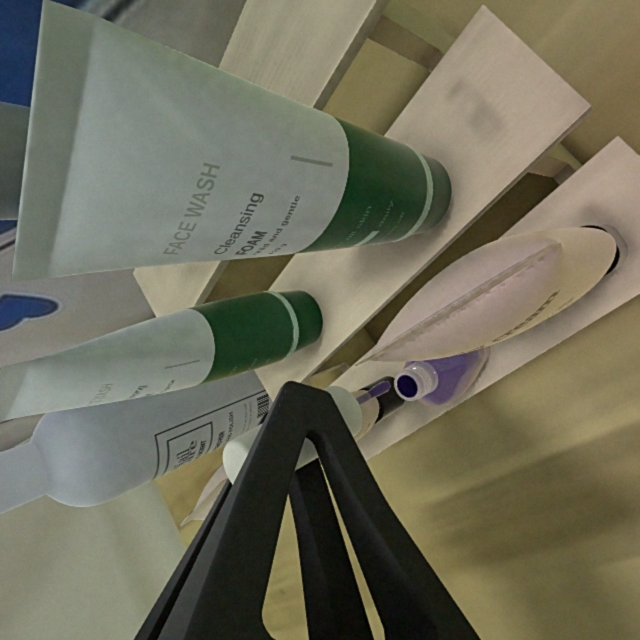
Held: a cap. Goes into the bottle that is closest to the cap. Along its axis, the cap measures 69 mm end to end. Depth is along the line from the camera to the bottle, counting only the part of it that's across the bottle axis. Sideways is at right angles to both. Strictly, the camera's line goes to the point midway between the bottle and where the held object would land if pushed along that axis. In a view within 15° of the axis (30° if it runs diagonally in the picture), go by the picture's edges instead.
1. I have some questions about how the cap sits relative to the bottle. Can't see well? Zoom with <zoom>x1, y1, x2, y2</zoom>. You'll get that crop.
<zoom>330, 310, 450, 430</zoom>
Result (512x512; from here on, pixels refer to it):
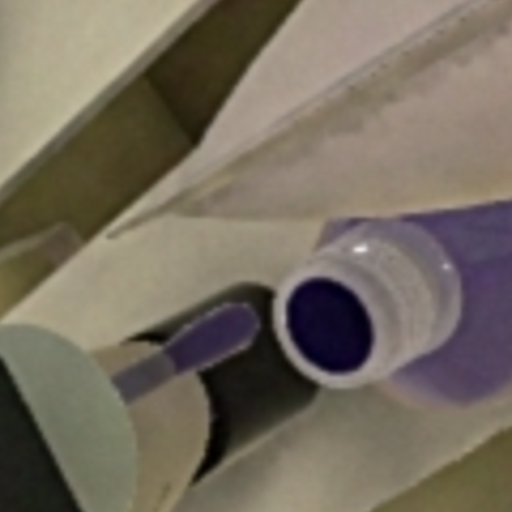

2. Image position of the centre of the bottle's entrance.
(328,326)

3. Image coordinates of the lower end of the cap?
(244,320)

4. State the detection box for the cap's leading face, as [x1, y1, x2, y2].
[224, 297, 264, 342]

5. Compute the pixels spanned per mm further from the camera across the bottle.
8.9

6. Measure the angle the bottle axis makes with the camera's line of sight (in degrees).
36

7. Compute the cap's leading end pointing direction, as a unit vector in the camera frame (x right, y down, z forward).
[0.65, -0.19, 0.73]

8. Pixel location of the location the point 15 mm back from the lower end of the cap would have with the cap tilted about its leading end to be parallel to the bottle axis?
(142,376)

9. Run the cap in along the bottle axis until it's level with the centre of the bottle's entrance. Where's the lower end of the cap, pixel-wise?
(326,274)

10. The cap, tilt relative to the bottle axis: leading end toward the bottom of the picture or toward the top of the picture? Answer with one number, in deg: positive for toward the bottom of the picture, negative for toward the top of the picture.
0

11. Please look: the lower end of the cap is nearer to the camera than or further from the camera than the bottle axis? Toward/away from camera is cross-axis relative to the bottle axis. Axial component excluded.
nearer

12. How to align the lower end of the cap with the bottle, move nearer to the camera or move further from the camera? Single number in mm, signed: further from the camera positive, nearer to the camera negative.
+2.8
